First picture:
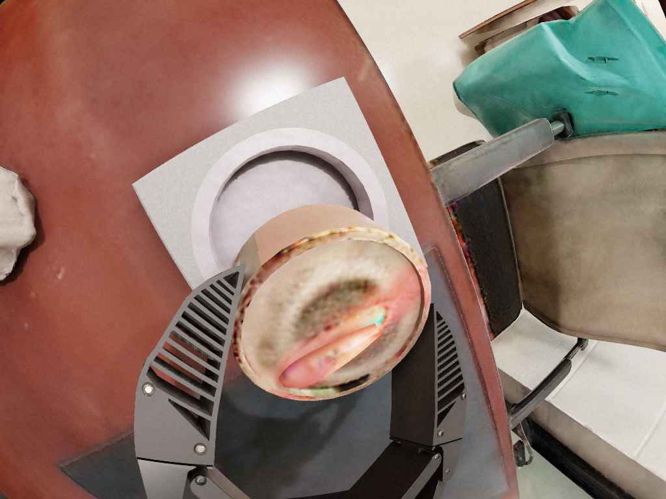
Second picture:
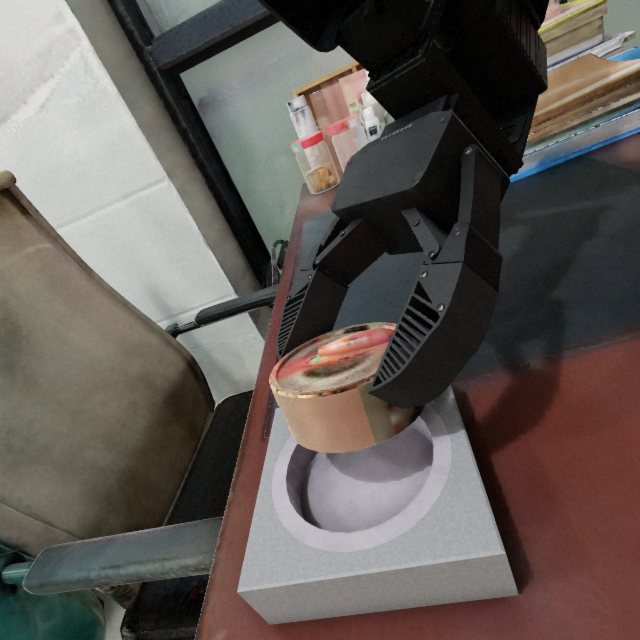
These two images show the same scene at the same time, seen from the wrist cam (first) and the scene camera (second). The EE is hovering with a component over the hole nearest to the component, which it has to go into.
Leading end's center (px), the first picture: [315, 287]
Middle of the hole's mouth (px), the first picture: [295, 231]
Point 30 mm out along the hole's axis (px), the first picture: [308, 242]
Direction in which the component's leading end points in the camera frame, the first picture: [-0.32, -0.39, 0.86]
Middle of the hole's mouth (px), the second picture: [356, 456]
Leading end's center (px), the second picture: [357, 406]
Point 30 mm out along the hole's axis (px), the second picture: [334, 416]
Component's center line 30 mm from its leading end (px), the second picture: [341, 358]
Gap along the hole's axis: 9 mm
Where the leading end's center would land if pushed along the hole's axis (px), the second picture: [362, 418]
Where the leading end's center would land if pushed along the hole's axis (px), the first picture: [311, 281]
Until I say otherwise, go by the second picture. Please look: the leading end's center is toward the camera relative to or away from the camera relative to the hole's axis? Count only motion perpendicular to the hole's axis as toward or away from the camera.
Away
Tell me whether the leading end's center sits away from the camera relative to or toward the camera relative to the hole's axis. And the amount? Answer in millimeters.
Away, 22 mm
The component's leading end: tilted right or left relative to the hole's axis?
Left
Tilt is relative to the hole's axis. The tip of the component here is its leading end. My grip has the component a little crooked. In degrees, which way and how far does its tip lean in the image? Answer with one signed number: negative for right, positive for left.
7°
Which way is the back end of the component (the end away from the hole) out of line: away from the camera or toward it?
Away from the camera
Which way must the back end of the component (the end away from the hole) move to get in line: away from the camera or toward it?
Toward it
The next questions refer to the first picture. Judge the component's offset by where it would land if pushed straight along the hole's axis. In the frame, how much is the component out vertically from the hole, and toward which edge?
24 mm, toward the bottom edge
